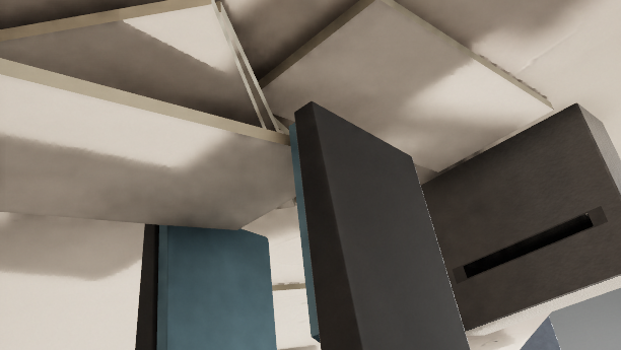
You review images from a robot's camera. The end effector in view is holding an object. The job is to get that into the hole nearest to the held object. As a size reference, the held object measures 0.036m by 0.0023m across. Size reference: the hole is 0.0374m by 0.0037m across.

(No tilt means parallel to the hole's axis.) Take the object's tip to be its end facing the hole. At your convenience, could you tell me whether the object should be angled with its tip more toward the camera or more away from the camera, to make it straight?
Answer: Toward
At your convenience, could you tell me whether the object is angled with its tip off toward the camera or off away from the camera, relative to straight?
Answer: Away
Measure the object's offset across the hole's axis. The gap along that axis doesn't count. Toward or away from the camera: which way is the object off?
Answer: Away from the camera
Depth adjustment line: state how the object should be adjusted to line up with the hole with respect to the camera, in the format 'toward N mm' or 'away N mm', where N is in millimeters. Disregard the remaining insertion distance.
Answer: toward 23.8 mm
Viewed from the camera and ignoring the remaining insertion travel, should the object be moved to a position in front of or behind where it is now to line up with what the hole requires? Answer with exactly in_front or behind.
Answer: in_front
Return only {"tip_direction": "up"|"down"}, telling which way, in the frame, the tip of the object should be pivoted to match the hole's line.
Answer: {"tip_direction": "down"}
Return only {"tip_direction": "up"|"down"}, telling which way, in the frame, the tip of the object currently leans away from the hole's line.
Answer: {"tip_direction": "up"}
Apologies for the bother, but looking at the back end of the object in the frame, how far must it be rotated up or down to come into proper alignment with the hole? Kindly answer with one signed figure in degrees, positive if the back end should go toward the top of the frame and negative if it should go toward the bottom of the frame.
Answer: +2°
